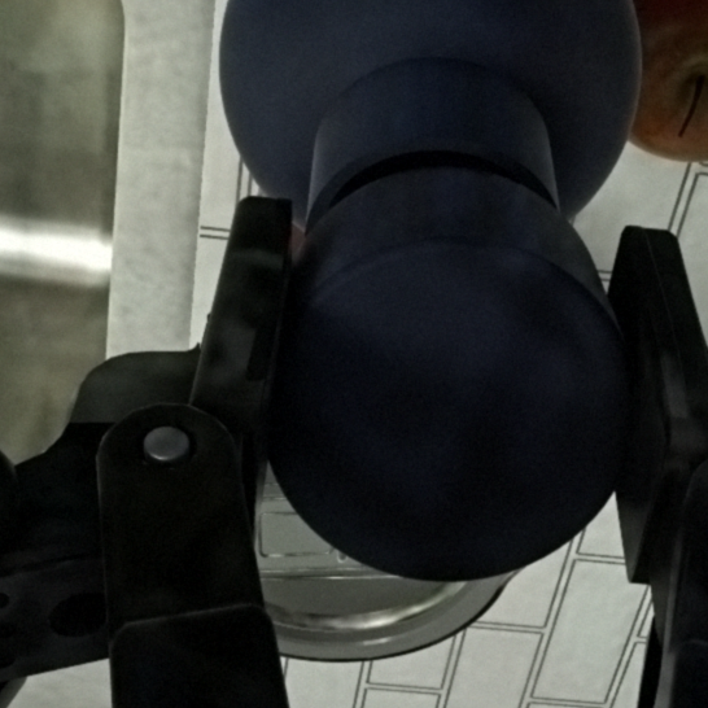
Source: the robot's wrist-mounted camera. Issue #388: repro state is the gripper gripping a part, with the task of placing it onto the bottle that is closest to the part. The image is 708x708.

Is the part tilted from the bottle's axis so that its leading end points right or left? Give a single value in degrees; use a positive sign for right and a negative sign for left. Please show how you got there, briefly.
Leading end at (442, 317)
20 mm back along its center line: (447, 388)
If it were straight, that would be at (445, 432)
The difference has a component of 3.6 px right
At about 8.53 px/mm, that's 3.6 / 8.53 = 0.4 mm
Its rear end leans asin(0.4 / 20) = 1° that way, so its leading end points left
=> -1
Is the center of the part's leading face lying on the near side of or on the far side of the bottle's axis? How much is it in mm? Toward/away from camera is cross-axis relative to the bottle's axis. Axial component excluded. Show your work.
Leading end at (442, 317), bottle at (433, 245)
Gap along the axis ≈ 14.6 mm
Pushed straight on, it lands at (440, 247)
Its miss has a component of 2.6 px to the far side
Scale that way ≈ 5.58 px/mm
Offset = 2.6 / 5.58 = 0.5 mm
=> far side, 0.5 mm
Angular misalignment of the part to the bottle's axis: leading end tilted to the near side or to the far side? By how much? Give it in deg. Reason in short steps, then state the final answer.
Leading end at (442, 317)
20 mm back along its center line: (447, 388)
If it were straight, that would be at (445, 432)
The difference has a component of 37.6 px to the near side
At about 6.13 px/mm, that's 37.6 / 6.13 = 6.1 mm
Its rear end leans asin(6.1 / 20) = 18° that way, so its leading end points to the far side
=> far side, 18°
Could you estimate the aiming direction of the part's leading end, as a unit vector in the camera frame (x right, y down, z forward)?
[-0.02, -0.24, 0.97]
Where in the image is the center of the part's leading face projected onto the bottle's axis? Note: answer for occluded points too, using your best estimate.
(435, 315)
